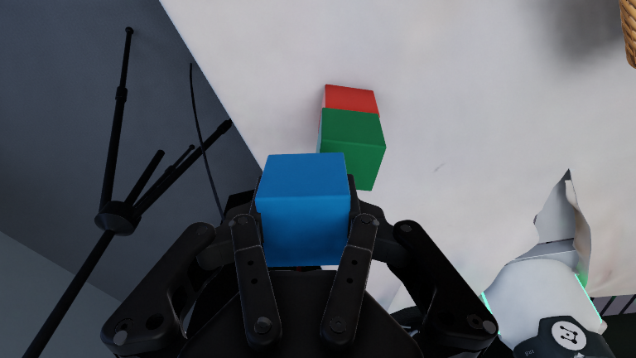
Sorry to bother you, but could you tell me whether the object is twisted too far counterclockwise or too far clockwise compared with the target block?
Counterclockwise

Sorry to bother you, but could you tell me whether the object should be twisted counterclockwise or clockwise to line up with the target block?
Clockwise

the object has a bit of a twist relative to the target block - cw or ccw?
ccw

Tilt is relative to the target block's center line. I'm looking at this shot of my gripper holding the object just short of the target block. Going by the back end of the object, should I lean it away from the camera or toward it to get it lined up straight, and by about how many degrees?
Away from the camera, 11°

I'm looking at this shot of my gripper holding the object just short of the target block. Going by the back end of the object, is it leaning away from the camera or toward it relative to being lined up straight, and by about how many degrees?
Toward the camera, 11°

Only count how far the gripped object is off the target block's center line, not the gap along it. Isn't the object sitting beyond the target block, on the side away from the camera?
No

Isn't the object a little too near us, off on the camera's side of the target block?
Yes

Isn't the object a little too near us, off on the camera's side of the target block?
Yes

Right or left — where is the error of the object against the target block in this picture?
Left
